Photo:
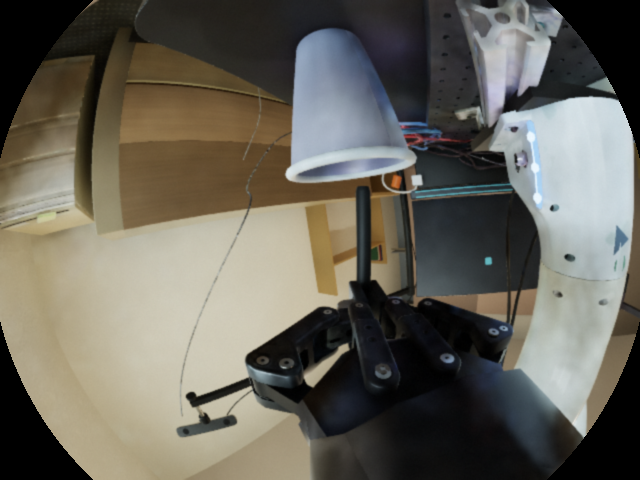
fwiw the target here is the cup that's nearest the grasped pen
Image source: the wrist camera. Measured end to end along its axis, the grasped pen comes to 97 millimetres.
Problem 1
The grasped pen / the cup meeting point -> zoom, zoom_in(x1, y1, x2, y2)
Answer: zoom_in(210, 90, 460, 340)
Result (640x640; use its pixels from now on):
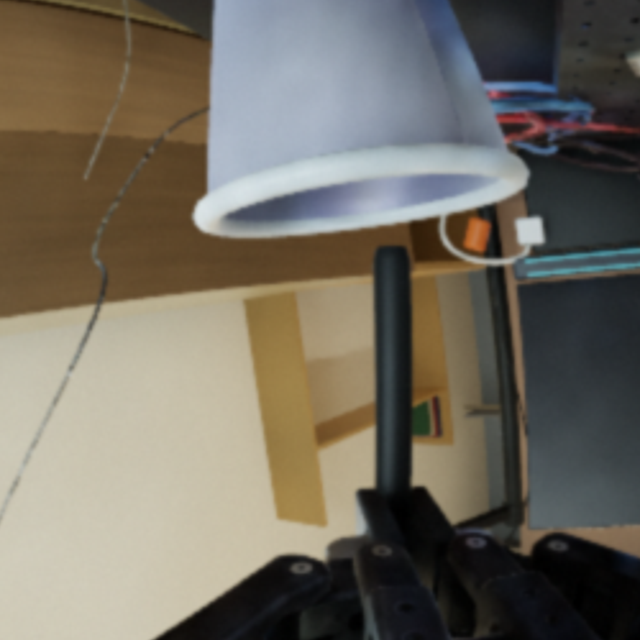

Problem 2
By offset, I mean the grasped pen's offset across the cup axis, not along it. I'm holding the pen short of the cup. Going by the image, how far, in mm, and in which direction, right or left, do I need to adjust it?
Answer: 5.9 mm, left

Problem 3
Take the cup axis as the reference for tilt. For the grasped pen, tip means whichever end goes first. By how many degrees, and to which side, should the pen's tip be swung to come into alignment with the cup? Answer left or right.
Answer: 6 degrees, left

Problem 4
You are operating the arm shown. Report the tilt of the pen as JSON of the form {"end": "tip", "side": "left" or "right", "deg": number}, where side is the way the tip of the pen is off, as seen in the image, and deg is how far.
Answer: {"end": "tip", "side": "right", "deg": 6}

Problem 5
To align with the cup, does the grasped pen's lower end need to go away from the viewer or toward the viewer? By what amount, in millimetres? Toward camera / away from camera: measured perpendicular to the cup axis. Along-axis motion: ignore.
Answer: Unclear from this view: probably between 21.0 mm toward and 1.0 mm toward. I'd look again from closer, or from another side.

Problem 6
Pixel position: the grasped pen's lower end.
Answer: (391, 247)

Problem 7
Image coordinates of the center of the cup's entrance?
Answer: (363, 209)

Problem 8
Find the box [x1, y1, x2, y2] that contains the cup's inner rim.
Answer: [215, 174, 511, 235]

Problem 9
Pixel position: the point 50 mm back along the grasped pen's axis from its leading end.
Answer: (393, 424)

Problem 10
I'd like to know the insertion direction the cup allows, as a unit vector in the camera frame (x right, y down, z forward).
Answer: [-0.14, -0.98, -0.13]

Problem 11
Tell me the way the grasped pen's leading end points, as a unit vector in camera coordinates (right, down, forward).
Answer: [-0.02, -1.00, -0.08]

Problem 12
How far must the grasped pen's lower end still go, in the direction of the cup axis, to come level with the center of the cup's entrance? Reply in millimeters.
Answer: 10.4 mm

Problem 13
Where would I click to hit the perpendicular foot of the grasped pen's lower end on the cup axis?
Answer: (369, 247)

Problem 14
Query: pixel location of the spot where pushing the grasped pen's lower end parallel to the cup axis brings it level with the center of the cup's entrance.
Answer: (385, 211)

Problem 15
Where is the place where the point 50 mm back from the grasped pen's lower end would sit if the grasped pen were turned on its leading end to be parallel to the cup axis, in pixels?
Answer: (412, 421)
